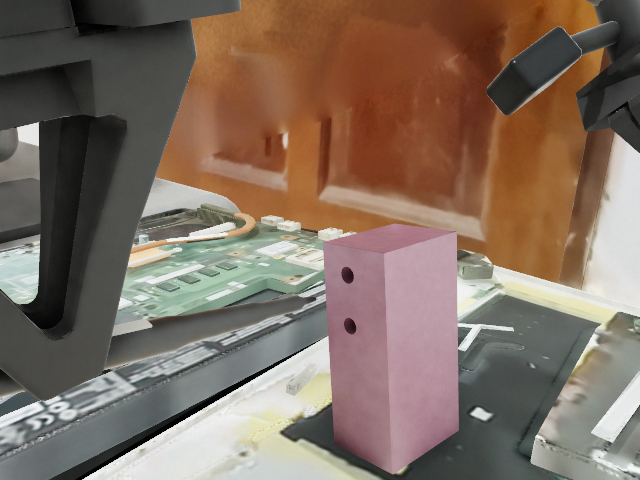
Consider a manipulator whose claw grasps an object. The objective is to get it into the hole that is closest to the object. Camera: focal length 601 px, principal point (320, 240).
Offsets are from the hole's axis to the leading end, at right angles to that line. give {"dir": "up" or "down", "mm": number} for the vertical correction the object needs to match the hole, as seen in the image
{"dir": "up", "mm": 3.8}
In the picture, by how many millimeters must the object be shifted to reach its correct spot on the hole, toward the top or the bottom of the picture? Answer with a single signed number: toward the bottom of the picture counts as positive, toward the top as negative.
-3.8 mm
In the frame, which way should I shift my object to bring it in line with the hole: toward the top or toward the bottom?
top
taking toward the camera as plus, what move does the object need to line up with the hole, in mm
+1.2 mm
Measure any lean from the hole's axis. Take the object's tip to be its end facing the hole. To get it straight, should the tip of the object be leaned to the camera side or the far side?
Lean it 2° to the camera side.
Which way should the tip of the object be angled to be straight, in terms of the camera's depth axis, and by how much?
Toward the camera, 2°
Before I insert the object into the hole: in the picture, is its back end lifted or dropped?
Lifted
